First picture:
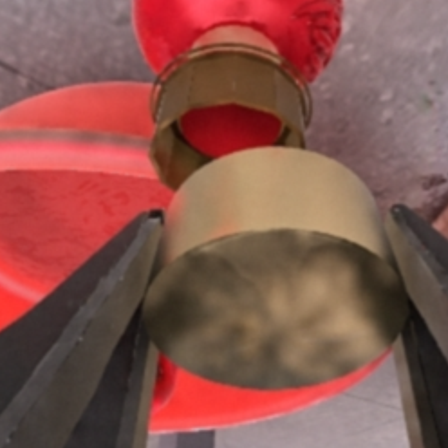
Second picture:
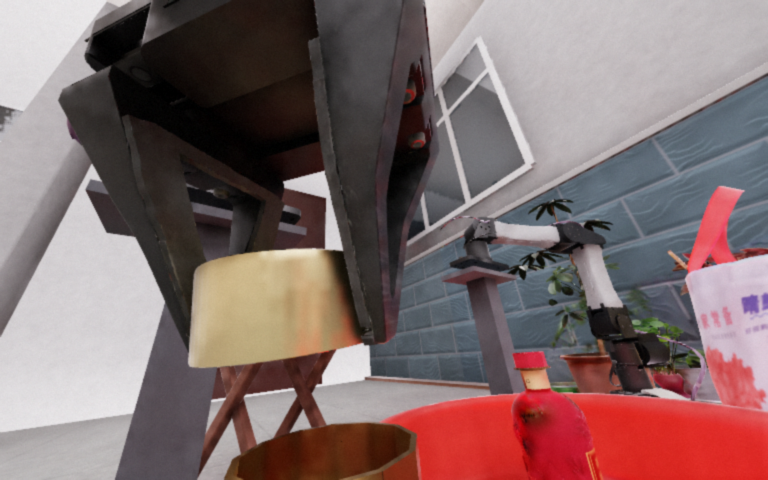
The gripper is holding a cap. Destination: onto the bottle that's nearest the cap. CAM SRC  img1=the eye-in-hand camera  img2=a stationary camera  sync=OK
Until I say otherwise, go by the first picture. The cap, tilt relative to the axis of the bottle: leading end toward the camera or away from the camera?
away
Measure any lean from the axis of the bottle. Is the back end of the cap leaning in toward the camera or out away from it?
toward
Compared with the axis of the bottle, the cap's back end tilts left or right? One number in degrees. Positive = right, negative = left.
-0.6
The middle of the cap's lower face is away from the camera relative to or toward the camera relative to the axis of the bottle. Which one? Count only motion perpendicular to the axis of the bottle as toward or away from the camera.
toward
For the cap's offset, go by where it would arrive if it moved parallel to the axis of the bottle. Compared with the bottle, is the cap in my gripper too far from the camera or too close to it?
It's too close to the camera.
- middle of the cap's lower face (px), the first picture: [272, 230]
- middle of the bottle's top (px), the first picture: [229, 160]
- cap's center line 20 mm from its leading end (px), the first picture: [275, 312]
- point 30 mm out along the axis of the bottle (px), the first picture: [223, 265]
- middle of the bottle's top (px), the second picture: [329, 445]
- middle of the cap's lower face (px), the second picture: [295, 347]
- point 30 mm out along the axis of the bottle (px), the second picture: [330, 313]
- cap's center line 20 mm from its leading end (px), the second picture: [294, 276]
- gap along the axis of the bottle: 22.0 mm
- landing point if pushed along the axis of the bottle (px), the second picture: [289, 445]
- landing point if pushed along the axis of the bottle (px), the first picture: [269, 158]
